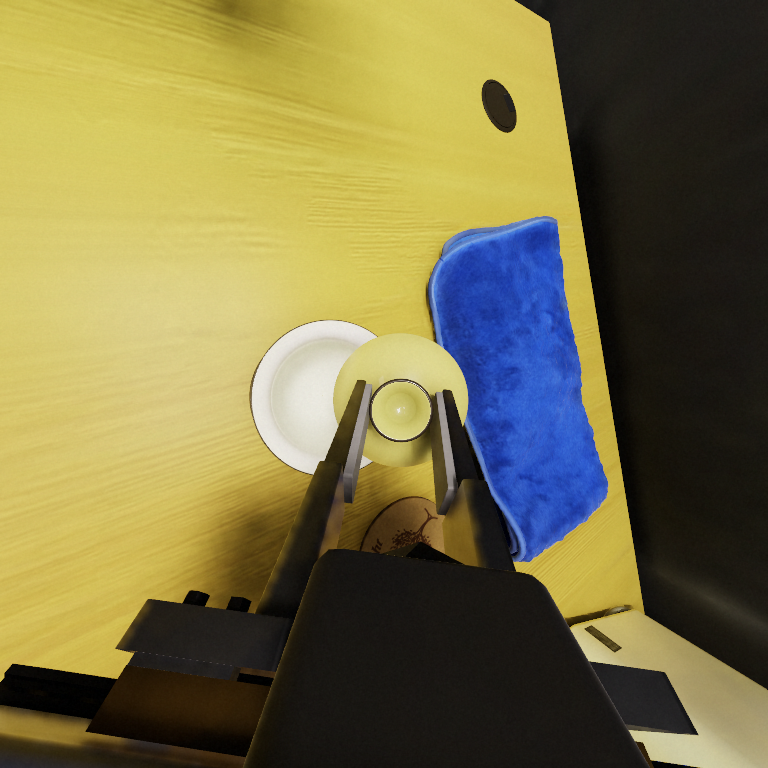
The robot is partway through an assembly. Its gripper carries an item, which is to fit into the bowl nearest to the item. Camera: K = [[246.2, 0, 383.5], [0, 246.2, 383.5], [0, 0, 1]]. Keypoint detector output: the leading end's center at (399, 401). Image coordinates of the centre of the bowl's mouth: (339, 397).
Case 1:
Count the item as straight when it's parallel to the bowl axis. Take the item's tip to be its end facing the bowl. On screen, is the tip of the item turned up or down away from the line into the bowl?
up
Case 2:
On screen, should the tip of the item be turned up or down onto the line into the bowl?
down
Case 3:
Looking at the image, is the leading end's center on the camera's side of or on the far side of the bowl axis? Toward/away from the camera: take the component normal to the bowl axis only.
far side
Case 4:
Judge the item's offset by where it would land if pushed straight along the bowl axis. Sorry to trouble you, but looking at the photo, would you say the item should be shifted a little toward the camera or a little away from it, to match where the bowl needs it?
toward
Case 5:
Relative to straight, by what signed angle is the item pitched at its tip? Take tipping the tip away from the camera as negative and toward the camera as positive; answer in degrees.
-27.0°
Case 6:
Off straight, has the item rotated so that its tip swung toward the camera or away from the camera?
Away from the camera
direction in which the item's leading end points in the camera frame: [0.05, -0.07, 1.00]
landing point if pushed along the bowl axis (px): (385, 400)
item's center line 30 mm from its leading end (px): (400, 410)
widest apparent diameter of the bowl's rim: 150 px
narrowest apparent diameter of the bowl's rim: 145 px
